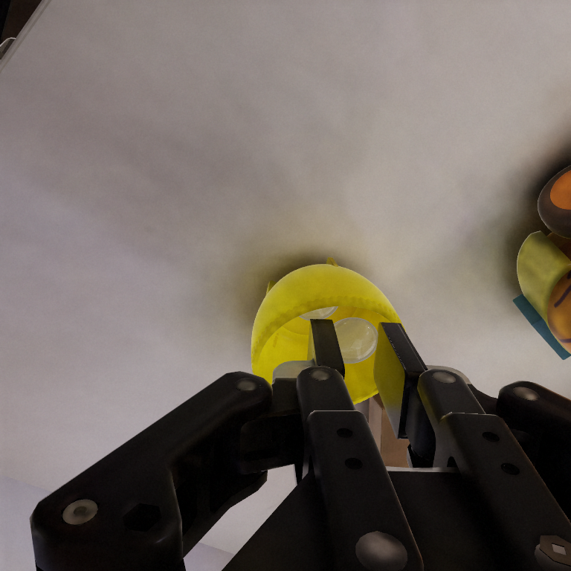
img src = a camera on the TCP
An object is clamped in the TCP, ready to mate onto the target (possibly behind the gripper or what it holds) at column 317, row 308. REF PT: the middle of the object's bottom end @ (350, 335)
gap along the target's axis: 26.4 mm

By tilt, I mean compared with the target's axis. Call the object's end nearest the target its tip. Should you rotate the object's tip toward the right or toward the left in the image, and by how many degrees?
Toward the left, 6°
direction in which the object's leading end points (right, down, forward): [-0.01, -0.64, 0.77]

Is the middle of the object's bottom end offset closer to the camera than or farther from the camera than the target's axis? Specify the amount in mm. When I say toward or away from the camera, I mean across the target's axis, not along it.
7.9 mm closer

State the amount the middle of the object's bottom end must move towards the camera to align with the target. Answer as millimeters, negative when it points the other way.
-7.9
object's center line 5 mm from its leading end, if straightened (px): (353, 345)
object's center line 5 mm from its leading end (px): (351, 346)
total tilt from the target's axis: 6 degrees
